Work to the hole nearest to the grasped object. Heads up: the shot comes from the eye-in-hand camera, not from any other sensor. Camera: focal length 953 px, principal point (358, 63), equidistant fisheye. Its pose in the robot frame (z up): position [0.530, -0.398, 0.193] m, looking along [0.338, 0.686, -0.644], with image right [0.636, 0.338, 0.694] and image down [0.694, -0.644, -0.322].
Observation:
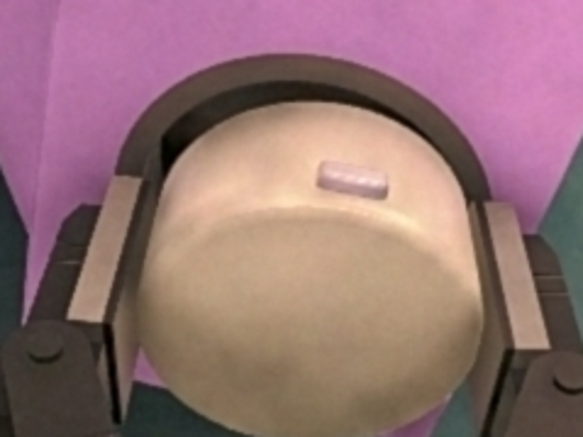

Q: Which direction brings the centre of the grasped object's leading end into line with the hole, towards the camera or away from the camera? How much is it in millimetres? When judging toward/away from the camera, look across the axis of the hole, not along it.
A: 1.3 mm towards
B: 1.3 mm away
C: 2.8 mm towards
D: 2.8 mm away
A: B
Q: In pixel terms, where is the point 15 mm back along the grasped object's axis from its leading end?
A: (310, 290)
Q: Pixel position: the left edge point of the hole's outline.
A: (139, 195)
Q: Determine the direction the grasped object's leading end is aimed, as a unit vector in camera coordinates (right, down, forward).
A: [-0.02, -0.50, 0.87]
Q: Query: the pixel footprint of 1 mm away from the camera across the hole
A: 4.4
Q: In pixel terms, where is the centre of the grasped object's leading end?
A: (312, 231)
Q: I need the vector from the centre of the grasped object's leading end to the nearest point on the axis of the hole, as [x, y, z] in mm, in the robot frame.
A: [-0.9, -0.9, -2.4]
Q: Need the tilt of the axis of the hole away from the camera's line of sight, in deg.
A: 39
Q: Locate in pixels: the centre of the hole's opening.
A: (299, 223)
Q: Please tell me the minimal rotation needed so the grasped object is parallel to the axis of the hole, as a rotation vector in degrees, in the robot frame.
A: [2, -1, -3]
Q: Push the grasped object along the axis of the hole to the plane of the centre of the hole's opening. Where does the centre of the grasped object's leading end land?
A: (314, 220)
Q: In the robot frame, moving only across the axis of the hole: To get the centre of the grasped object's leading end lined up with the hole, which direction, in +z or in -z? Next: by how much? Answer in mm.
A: 2.4 mm -z
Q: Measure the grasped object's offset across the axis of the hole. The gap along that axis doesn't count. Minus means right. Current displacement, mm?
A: -2.4 mm
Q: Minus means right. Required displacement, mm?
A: 2.4 mm
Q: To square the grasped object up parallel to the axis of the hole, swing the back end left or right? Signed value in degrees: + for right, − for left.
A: -4
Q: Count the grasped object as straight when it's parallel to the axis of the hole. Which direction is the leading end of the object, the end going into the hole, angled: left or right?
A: left
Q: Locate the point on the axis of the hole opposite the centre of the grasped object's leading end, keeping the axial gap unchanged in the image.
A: (297, 235)
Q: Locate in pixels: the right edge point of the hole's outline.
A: (461, 248)
